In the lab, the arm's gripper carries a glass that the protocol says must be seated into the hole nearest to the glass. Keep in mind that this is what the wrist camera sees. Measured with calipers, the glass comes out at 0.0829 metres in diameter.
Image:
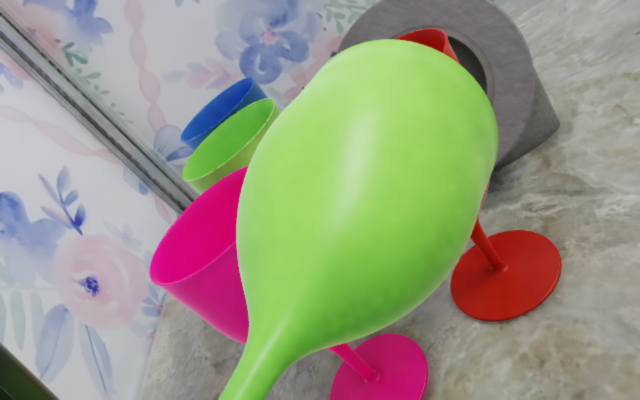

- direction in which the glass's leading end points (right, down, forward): [0.37, -0.54, 0.76]
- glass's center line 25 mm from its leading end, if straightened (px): (382, 154)
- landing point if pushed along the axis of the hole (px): (429, 87)
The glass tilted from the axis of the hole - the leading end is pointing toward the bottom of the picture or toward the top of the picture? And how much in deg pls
up, 14°
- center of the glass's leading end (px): (393, 139)
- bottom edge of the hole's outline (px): (422, 149)
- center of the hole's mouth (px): (426, 93)
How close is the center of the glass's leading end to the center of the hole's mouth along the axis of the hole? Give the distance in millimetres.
Hard to tell when looking along the axis: roughly 142 to 181 mm. A side view would settle it.
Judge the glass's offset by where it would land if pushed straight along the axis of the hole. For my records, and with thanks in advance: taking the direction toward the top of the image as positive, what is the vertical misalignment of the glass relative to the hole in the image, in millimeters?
+4.8 mm
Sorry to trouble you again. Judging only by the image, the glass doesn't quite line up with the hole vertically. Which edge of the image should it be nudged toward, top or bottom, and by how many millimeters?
Bottom, 4.8 mm
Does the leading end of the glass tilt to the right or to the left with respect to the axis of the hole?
right
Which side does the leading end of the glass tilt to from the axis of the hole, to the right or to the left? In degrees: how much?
right, 6°
